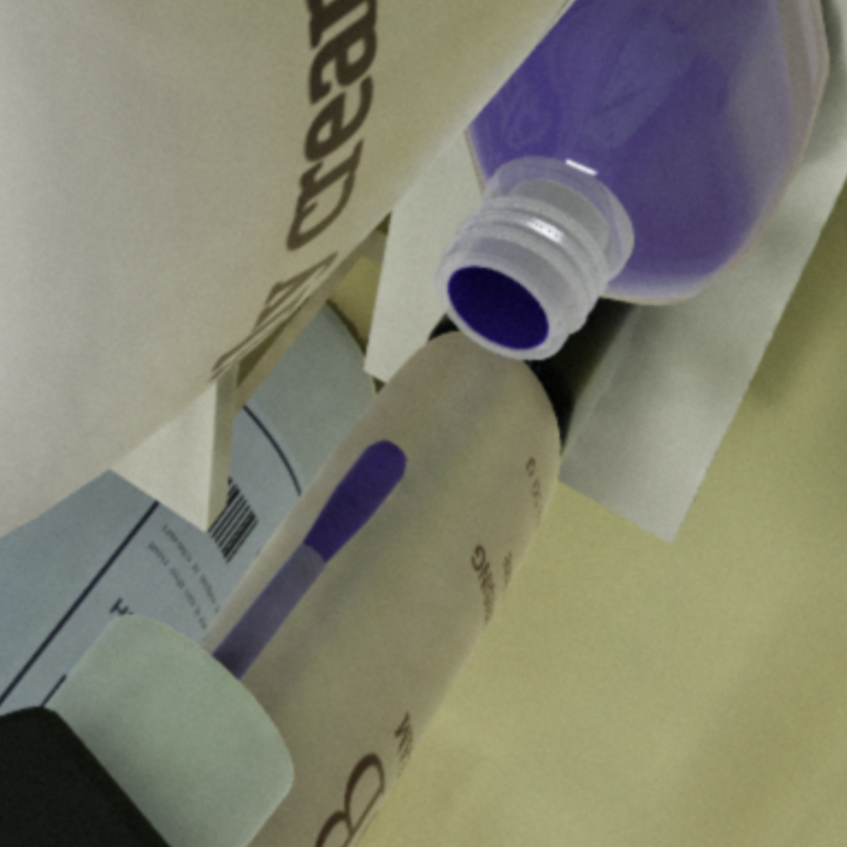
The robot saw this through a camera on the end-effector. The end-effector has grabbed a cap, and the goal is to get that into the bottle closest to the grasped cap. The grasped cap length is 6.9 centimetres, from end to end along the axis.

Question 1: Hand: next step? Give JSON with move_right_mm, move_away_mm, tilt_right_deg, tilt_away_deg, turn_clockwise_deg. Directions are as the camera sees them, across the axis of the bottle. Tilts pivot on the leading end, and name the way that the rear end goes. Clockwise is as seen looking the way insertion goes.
{"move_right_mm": 0.4, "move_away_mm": -8.3, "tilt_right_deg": 3, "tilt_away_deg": -1, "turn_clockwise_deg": 0}
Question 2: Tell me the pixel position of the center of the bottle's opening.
(496, 309)
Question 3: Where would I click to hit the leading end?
(392, 452)
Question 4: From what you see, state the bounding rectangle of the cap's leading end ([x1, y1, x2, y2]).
[372, 433, 413, 470]
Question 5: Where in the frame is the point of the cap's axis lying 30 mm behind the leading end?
(180, 725)
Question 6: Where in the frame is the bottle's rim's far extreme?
(478, 335)
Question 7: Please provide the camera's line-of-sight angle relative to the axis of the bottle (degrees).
52 deg
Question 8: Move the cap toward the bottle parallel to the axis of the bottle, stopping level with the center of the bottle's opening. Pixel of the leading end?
(460, 353)
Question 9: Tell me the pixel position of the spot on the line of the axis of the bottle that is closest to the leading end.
(427, 410)
